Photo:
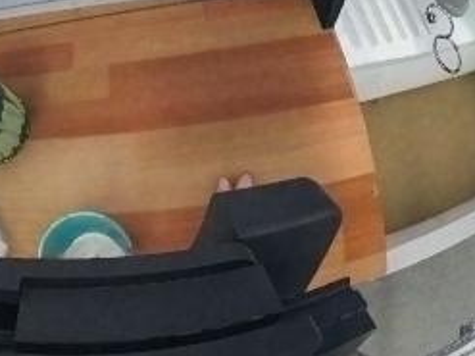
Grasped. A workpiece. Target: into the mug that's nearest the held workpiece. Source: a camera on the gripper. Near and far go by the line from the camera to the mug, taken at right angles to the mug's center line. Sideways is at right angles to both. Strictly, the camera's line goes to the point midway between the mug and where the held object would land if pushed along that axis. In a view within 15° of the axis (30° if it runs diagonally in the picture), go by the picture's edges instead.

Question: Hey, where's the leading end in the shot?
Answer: (93, 256)
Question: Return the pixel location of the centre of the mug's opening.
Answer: (83, 258)
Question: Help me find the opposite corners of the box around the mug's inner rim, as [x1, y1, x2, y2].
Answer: [40, 214, 130, 302]
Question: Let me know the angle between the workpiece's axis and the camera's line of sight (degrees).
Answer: 6.8
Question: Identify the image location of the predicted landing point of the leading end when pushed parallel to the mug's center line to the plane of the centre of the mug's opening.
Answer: (96, 256)
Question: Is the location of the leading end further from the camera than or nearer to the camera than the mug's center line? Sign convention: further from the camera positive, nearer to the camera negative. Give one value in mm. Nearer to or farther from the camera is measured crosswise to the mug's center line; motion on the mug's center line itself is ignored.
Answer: -8
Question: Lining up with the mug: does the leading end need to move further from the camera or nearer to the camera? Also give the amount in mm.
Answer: 8 mm further
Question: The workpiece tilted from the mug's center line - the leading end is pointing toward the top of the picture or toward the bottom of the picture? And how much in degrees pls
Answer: Unclear from this view: probably between 27.0 deg up and 5.0 deg down. A closer look or another angle would help.
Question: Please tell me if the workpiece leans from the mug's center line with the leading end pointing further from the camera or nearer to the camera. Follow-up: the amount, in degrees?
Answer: Can't tell exactly from this view: probably between 3.0 deg nearer and 29.0 deg further. I'd look again from closer, or from another side.
